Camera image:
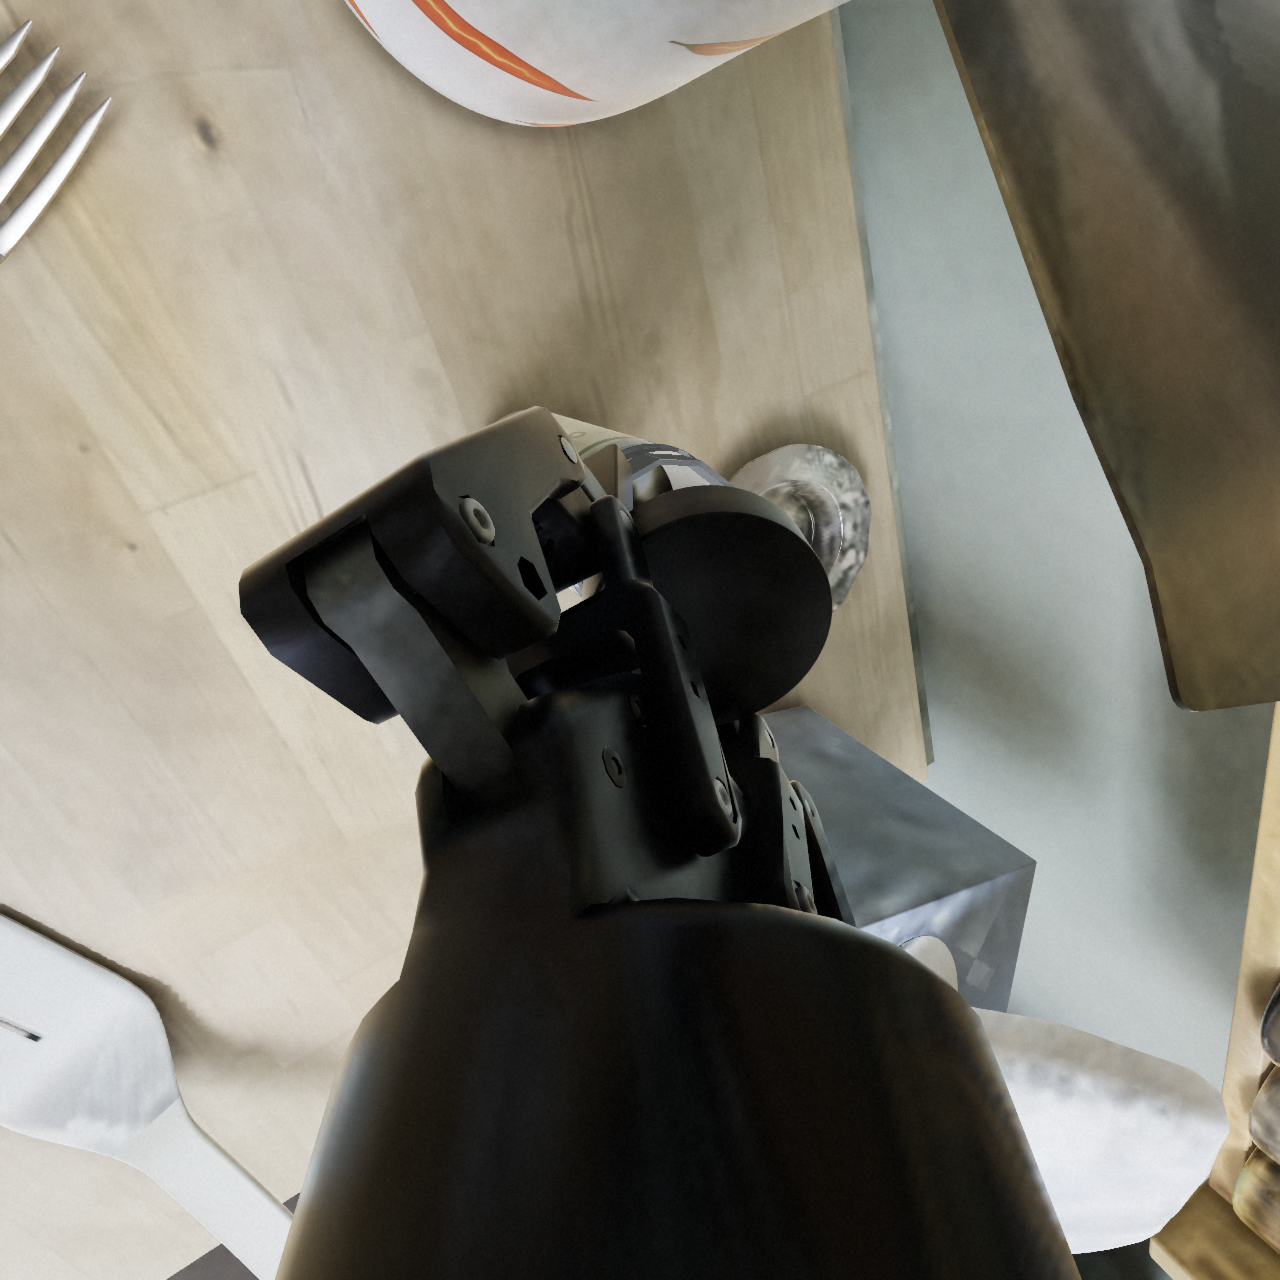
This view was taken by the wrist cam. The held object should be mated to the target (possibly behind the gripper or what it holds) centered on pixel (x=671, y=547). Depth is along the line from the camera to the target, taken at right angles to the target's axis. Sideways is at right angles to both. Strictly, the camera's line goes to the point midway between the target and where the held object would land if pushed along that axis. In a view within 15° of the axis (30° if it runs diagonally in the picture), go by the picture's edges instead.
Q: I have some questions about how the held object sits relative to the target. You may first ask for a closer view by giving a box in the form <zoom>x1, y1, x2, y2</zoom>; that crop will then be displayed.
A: <zoom>410, 410, 870, 870</zoom>
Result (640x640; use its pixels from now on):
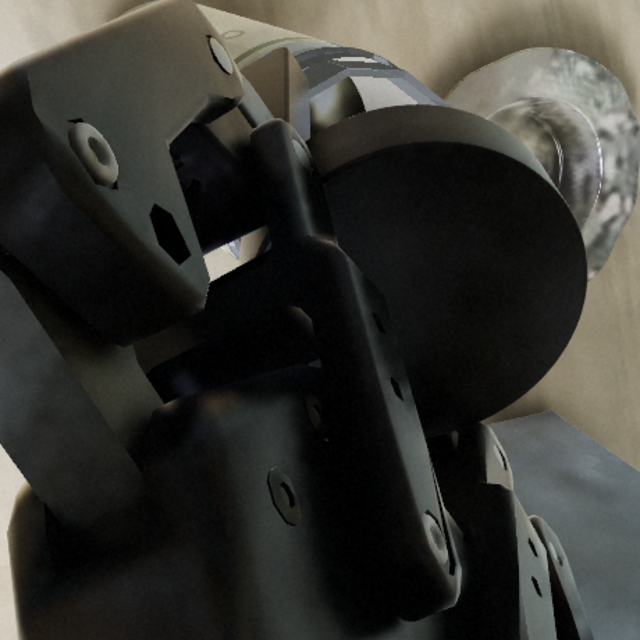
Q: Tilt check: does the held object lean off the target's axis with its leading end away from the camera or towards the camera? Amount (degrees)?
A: Away, 11.0°
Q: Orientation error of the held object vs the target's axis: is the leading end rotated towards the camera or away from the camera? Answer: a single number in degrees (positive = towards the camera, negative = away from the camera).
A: -11.0
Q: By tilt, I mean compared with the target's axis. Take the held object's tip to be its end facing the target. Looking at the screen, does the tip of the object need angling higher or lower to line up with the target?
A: Lower
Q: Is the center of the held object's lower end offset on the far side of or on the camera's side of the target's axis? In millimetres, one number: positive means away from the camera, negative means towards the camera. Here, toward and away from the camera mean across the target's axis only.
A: -5.9
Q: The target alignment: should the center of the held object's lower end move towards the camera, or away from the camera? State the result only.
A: Away
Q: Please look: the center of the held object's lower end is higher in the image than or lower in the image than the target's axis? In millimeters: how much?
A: Lower, 6.7 mm
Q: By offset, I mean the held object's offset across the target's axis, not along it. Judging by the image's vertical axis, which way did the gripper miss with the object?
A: Down
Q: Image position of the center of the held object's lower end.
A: (401, 258)
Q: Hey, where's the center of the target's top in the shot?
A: (364, 191)
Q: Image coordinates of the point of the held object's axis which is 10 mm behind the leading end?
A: (413, 292)
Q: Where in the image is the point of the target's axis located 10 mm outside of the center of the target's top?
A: (391, 205)
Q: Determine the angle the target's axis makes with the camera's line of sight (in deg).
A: 31.9°
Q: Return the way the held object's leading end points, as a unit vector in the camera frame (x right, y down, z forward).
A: [-0.11, -0.54, 0.83]
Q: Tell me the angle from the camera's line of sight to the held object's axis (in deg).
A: 31.4°
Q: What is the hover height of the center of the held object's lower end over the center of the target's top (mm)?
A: 28.4 mm
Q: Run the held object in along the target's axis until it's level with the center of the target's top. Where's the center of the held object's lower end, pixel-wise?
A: (321, 211)
